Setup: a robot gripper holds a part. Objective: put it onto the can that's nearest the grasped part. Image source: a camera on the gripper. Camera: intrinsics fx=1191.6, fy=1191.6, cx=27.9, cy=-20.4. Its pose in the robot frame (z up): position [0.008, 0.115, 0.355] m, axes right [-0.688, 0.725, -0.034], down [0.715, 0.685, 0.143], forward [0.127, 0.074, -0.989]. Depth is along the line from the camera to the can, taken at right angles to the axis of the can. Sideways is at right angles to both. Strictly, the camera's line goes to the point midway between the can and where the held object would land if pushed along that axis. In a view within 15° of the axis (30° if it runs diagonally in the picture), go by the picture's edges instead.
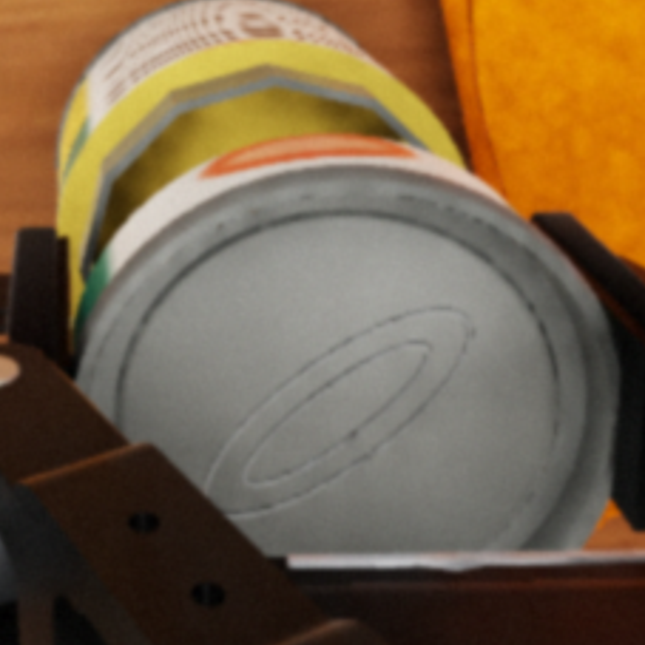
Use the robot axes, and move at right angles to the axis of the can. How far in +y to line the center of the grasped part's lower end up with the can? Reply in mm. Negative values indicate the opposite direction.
-4.6
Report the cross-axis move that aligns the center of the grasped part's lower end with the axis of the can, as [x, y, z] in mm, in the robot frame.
[-2.4, -4.6, 0.0]
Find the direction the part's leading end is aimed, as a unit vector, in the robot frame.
[-0.06, -0.06, -1.00]
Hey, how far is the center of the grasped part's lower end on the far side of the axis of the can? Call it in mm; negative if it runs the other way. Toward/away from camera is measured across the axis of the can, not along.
+5.1
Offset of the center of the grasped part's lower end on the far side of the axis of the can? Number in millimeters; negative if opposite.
+5.1
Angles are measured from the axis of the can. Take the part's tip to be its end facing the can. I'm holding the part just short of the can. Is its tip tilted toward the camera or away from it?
Toward the camera.
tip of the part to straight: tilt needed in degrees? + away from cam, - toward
+4°
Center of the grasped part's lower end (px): [318, 370]
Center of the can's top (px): [276, 268]
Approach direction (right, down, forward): [0.03, -0.14, 0.99]
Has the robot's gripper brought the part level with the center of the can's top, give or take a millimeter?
No
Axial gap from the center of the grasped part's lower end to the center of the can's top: 21.2 mm
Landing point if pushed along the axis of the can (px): [287, 301]
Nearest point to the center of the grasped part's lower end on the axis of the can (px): [305, 333]
